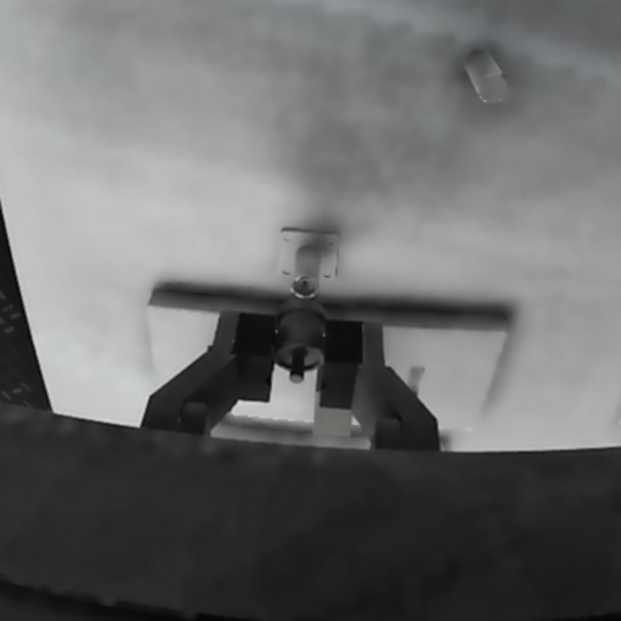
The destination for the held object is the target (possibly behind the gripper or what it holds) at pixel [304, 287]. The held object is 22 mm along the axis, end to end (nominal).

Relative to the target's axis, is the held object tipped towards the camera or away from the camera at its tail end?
away
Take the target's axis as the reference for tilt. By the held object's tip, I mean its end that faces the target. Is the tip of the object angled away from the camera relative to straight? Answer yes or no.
no
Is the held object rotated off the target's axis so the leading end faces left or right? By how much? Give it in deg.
1.1 degrees left
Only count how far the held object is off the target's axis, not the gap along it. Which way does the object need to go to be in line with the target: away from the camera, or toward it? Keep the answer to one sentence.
It needs to go toward the camera.
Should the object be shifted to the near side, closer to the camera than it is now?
Yes
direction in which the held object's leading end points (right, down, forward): [0.11, -0.55, 0.83]
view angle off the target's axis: 38.6 degrees
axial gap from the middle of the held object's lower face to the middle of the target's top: 10 mm
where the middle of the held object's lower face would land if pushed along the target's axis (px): (304, 294)
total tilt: 7.2 degrees
